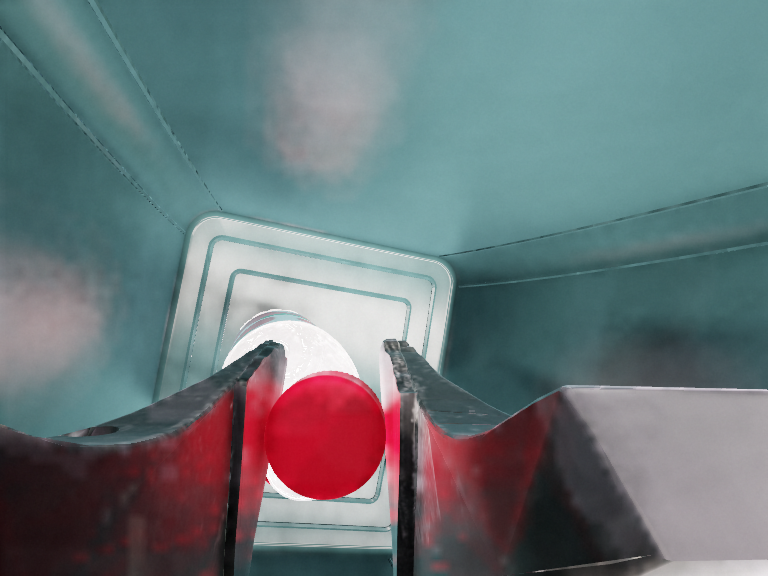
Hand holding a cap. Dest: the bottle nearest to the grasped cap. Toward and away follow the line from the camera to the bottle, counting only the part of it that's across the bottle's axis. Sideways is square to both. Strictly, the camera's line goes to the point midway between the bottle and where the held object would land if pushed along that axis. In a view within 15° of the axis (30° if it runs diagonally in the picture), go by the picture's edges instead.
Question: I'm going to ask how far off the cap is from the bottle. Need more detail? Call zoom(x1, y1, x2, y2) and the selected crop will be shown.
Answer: zoom(170, 326, 420, 576)
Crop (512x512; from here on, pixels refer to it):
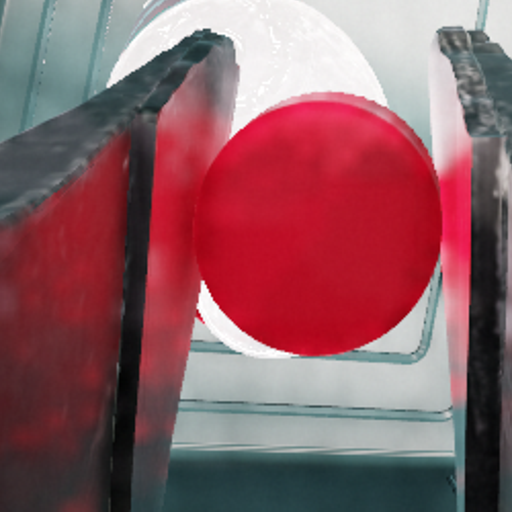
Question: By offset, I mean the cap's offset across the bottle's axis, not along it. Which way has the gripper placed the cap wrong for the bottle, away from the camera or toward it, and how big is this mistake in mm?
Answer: Toward the camera, 7.9 mm.
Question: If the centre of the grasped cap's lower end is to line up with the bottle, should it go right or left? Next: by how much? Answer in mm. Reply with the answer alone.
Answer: Left, 8.7 mm
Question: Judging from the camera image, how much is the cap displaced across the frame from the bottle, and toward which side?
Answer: 8.7 mm toward the right
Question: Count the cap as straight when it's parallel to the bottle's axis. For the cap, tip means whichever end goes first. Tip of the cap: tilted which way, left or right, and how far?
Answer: 11° to the right
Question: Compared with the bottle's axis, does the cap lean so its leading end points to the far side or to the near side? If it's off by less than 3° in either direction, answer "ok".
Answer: Far side
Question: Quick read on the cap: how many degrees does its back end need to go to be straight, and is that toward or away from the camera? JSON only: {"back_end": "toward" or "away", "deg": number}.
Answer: {"back_end": "away", "deg": 10}
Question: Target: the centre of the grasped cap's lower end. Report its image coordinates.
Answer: [326, 207]
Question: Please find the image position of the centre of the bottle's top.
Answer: [283, 272]
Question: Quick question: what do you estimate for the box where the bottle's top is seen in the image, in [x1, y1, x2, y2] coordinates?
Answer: [192, 185, 368, 359]
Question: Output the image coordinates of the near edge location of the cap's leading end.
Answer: [288, 97]
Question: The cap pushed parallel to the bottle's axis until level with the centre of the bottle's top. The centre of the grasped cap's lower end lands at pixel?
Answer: [321, 195]
